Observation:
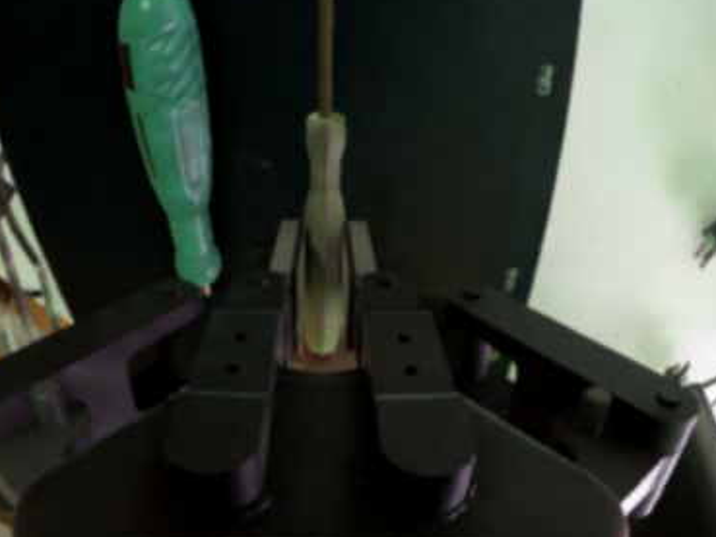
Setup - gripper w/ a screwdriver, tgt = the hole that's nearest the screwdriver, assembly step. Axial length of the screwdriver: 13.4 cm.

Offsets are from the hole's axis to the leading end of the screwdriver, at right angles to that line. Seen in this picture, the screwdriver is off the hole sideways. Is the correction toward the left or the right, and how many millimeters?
Toward the left, 1.6 mm

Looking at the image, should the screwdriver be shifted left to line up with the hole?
Yes

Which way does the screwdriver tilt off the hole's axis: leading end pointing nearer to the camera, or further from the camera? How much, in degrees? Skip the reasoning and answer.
nearer, 9°

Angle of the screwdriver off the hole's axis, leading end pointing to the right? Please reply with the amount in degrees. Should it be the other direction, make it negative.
-1
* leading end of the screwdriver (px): [321, 343]
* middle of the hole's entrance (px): [317, 348]
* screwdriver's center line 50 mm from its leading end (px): [323, 205]
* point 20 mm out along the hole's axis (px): [316, 306]
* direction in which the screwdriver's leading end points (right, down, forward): [-0.01, 0.91, 0.41]
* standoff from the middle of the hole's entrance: 2.9 mm
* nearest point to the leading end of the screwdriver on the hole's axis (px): [316, 342]
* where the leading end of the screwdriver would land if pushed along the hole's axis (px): [321, 349]
